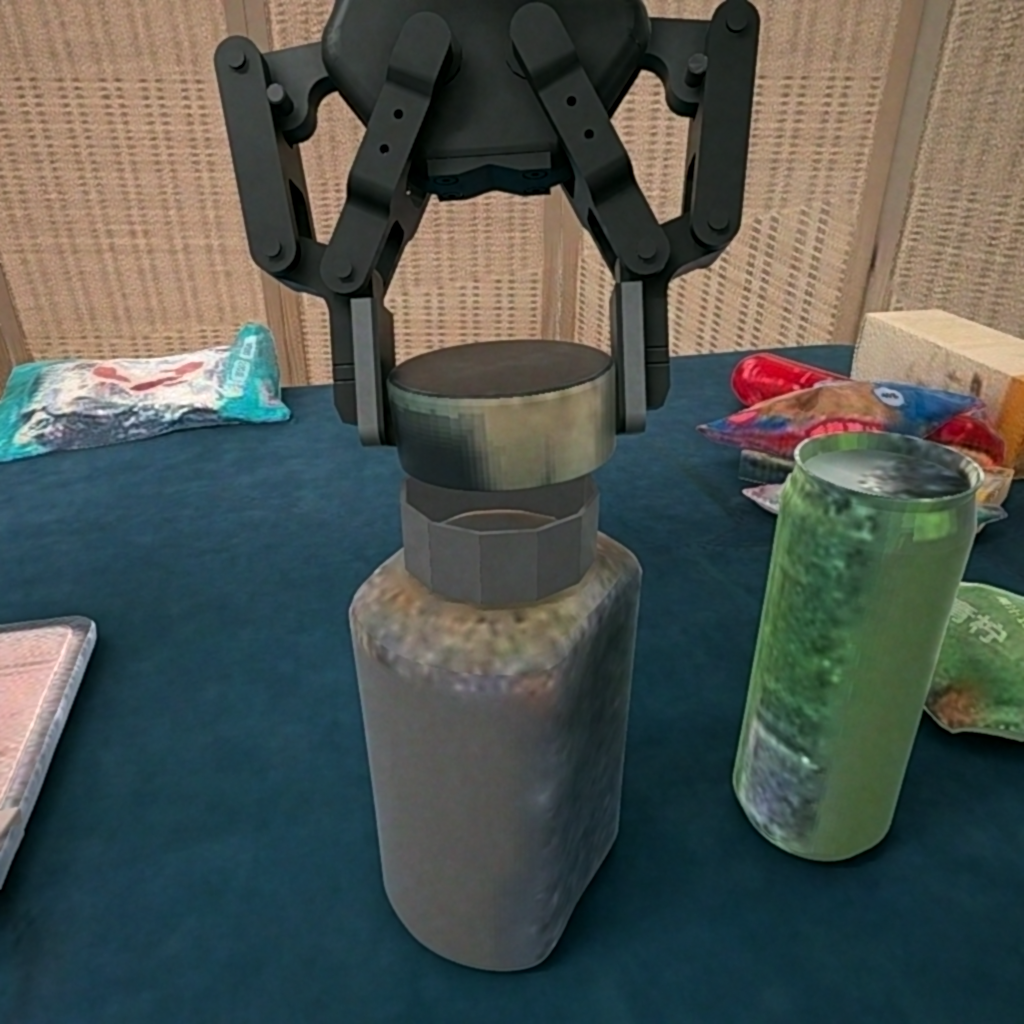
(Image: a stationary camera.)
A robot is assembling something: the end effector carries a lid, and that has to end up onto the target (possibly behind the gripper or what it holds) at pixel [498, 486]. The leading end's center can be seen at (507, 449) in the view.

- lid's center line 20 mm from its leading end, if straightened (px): (506, 380)
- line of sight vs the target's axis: 64 deg

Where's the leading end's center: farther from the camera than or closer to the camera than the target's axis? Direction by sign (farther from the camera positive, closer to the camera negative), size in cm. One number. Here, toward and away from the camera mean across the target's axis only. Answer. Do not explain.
0.98
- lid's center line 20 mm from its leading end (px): (501, 380)

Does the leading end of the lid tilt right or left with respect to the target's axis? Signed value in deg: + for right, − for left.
4

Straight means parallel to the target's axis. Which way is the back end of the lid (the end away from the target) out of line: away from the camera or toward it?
Away from the camera

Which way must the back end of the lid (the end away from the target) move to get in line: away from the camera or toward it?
Toward it
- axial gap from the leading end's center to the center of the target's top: 0.69 cm
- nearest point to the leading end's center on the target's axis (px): (498, 463)
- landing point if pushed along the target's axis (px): (507, 471)
